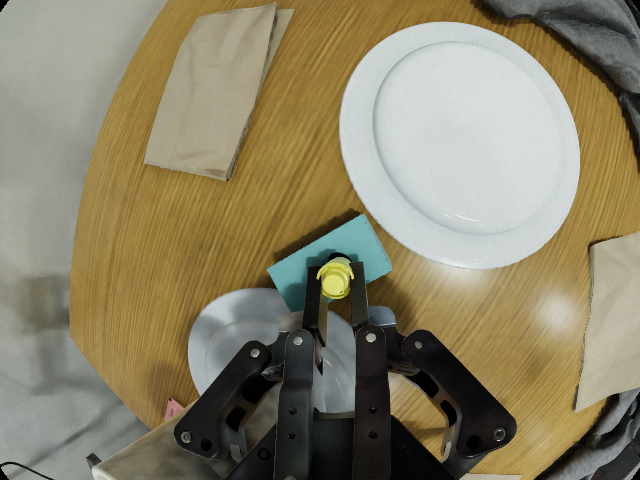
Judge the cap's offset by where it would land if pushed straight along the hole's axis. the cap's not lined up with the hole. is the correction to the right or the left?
to the left

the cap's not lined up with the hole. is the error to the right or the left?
to the right

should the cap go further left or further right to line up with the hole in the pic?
further left

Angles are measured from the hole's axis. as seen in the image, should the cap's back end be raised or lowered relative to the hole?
it should be raised.

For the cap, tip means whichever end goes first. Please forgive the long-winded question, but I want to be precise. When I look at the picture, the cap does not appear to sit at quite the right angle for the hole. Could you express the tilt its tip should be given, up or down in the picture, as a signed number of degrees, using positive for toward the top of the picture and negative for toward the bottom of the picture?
-2°

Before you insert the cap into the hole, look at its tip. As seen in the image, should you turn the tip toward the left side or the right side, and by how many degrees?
The right side, 2 degrees

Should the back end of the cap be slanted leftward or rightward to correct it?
It should be slanted leftward.
